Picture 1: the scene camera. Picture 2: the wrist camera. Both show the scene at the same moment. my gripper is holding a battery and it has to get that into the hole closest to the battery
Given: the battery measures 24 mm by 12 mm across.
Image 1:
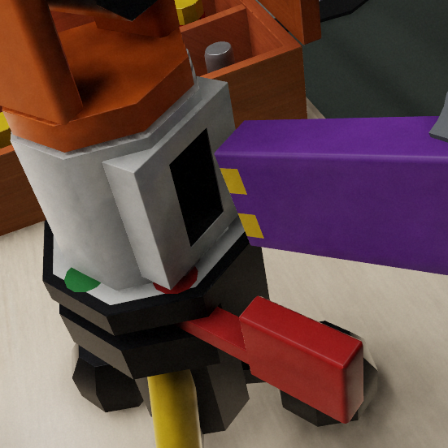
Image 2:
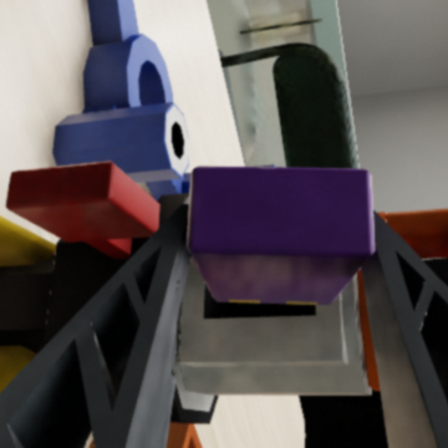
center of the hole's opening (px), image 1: (198, 190)
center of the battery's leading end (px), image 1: (245, 184)
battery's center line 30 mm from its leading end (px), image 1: (397, 194)
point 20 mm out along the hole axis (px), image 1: (279, 217)
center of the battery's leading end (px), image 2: (273, 273)
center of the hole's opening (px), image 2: (258, 287)
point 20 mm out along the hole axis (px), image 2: (234, 265)
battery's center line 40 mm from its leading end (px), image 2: (278, 225)
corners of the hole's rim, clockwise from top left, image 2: (204, 260), (314, 254), (316, 316), (203, 319)
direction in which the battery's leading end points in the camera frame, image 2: [0.05, 0.34, 0.94]
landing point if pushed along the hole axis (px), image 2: (285, 287)
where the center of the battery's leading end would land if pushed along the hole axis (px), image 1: (194, 168)
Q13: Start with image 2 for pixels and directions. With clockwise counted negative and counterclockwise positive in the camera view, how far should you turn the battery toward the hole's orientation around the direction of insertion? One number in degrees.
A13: +2°
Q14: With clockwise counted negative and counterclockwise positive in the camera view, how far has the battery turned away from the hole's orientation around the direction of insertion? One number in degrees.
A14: -2°
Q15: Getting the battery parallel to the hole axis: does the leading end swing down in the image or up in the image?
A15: down
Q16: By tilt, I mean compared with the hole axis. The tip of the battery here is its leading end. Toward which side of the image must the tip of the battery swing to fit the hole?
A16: Right
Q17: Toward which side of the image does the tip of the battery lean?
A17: Left
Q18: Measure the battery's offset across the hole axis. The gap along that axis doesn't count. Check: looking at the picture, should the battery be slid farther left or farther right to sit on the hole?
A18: Farther left
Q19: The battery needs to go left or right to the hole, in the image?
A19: Left
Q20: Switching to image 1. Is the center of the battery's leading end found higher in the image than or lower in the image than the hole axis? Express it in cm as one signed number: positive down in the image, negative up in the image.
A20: -0.4
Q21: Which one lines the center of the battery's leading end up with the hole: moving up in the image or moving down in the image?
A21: down
